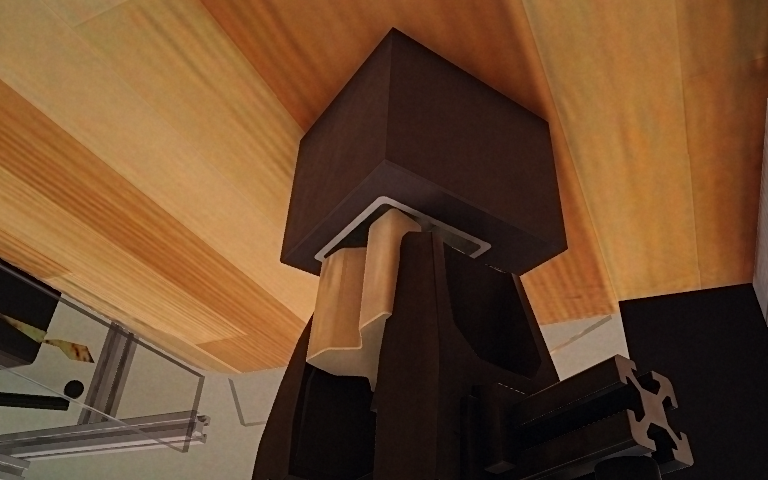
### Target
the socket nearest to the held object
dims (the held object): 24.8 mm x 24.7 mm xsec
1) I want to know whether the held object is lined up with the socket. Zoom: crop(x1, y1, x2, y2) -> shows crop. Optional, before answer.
crop(210, 40, 530, 360)
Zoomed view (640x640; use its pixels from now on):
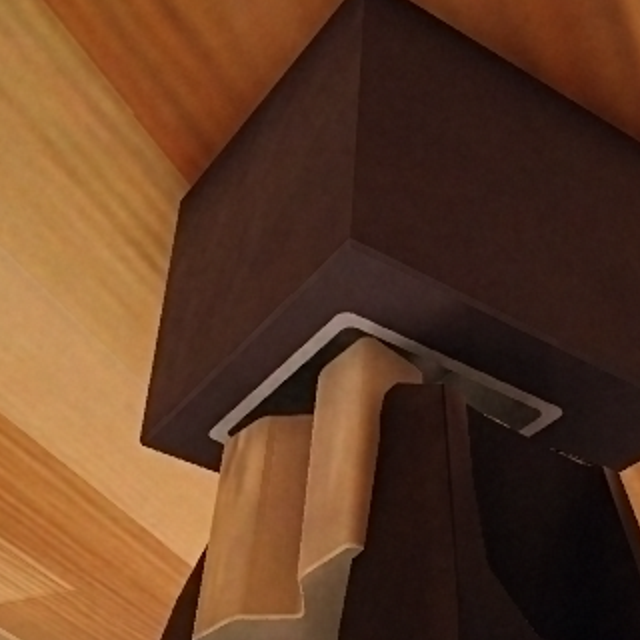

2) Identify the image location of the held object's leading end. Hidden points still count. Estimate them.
(377, 444)

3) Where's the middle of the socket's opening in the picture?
(380, 424)

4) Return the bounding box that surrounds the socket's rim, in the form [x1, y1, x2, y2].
[221, 323, 547, 505]

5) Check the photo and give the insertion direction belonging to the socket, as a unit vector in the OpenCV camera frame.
[0.05, -0.83, 0.56]

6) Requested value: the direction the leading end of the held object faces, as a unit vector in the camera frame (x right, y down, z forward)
[0.06, -0.75, 0.66]

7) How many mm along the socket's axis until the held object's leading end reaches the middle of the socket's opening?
2.8 mm

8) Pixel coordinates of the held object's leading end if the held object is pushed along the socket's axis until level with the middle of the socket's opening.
(377, 422)

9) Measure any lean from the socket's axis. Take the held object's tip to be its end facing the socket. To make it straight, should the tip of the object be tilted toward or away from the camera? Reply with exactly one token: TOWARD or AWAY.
TOWARD

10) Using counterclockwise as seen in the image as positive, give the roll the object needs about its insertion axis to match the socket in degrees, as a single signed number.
6
